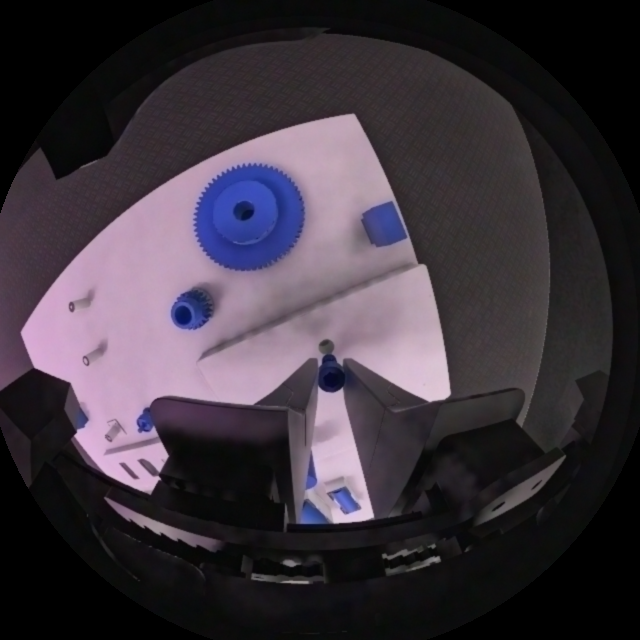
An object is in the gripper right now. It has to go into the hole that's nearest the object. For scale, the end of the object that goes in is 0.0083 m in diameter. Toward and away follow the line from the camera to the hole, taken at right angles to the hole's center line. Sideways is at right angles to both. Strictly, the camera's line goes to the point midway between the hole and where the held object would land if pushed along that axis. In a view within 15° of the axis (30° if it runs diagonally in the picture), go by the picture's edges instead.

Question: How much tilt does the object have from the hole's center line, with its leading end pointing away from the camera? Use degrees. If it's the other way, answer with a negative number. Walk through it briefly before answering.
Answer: Leading end at (329, 360)
20 mm back along its center line: (330, 374)
If it were straight, that would be at (336, 377)
The difference has a component of 5.3 px towards the camera
At about 1.8 px/mm, that's 5.3 / 1.8 = 2.9 mm
Its back end leans asin(2.9 / 20) = 8° that way, so its leading end points away from the camera
So: 8
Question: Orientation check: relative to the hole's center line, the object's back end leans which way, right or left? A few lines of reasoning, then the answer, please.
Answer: Leading end at (329, 360)
20 mm back along its center line: (330, 374)
If it were straight, that would be at (336, 377)
The difference has a component of 4.4 px left
At about 2.09 px/mm, that's 4.4 / 2.09 = 2.1 mm
Its back end leans asin(2.1 / 20) = 6° that way, so its leading end points right
So: left
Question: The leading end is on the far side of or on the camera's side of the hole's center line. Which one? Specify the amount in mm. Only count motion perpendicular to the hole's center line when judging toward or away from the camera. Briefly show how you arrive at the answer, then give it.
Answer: Leading end at (329, 360), hole at (326, 347)
Gap along the axis ≈ 4.1 mm
Pushed straight in, it lands at (327, 358)
Its miss has a component of 10.5 px away from the camera
Scale that way ≈ 1.6 px/mm
Offset = 10.5 / 1.6 = 6.6 mm
So: 6.6 mm to the far side
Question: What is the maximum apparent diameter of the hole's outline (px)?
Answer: 16
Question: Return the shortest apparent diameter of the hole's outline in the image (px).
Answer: 15
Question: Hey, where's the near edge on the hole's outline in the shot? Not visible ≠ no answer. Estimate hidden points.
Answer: (323, 340)
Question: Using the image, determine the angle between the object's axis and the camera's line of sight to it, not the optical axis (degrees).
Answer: 19
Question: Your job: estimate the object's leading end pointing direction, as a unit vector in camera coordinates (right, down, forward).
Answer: [0.01, -0.15, 0.99]
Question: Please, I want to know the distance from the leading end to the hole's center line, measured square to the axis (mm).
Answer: 6.8
